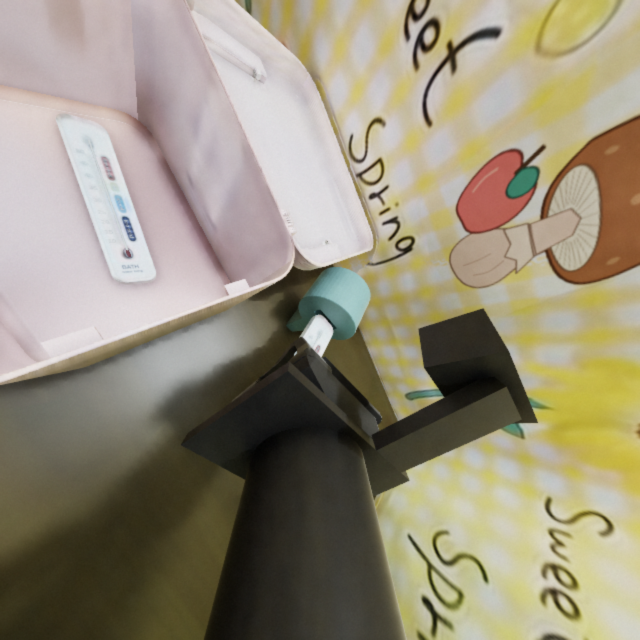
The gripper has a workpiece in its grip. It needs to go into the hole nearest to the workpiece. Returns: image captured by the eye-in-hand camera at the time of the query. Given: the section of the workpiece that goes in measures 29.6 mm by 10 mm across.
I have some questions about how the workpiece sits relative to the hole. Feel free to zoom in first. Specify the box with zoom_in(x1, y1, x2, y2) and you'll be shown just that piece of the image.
zoom_in(280, 280, 380, 380)
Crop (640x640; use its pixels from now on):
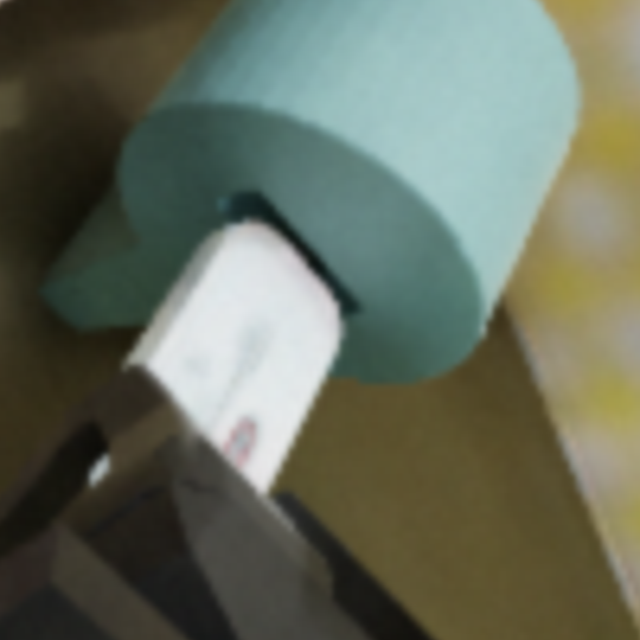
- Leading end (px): (286, 265)
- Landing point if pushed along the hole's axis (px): (288, 262)
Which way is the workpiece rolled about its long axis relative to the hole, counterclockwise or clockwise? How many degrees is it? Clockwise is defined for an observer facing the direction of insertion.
2° counterclockwise
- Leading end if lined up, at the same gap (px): (289, 259)
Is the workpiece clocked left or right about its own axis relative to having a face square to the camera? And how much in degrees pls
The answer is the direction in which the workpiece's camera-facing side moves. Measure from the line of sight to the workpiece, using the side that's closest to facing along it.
28° right
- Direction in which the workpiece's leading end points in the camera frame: [0.40, -0.69, 0.60]
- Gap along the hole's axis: 0.8 mm
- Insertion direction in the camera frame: [0.45, -0.72, 0.53]
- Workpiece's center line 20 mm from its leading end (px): (239, 348)
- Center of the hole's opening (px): (291, 256)
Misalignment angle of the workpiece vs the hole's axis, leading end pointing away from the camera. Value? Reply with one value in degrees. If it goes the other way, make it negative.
5
